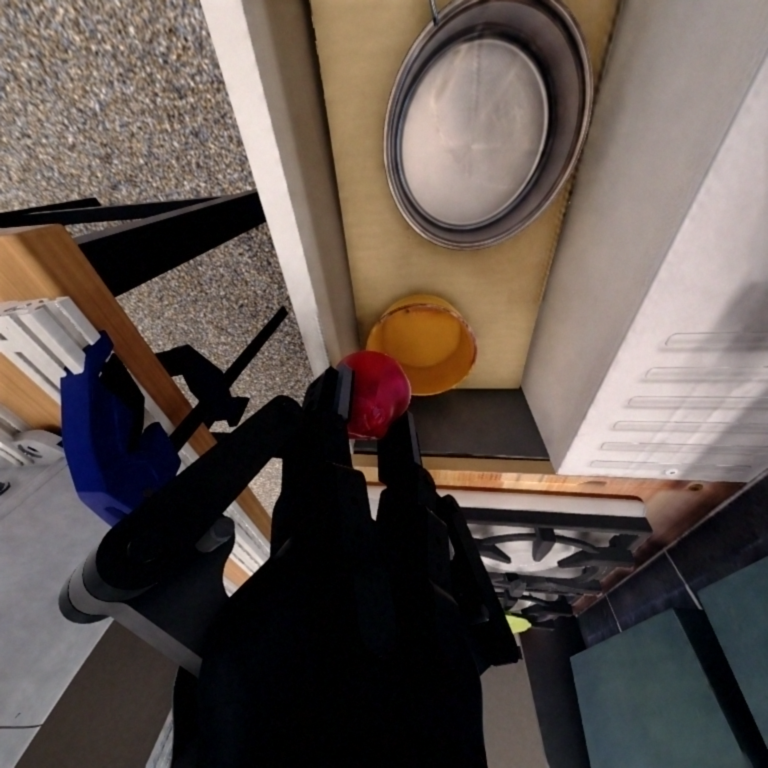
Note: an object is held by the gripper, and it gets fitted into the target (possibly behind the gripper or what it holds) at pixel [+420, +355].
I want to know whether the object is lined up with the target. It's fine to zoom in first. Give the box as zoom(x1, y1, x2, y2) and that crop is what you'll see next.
zoom(260, 170, 560, 470)
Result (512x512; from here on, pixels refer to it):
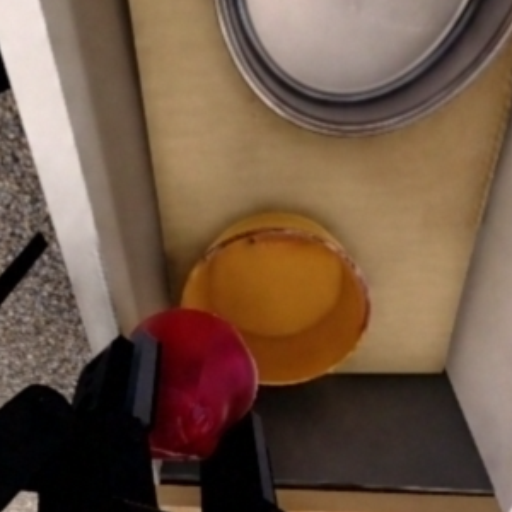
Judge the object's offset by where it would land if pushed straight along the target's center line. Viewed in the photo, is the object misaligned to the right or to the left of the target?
Left
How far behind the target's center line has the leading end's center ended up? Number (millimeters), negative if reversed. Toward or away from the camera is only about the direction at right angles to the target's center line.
-13
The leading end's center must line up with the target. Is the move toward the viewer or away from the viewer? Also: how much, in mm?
13 mm away
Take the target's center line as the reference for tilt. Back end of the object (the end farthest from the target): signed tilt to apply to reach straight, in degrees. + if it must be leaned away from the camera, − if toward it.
5°
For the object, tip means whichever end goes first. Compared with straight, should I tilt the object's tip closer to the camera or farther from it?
Closer to the camera.
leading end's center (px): [188, 360]
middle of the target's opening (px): [274, 316]
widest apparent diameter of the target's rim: 180 px
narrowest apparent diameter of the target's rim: 149 px
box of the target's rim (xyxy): [186, 232, 366, 381]
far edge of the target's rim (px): [262, 382]
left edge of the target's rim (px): [185, 306]
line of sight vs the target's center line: 34°
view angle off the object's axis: 35°
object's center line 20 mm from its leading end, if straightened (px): [179, 401]
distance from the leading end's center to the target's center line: 34 mm
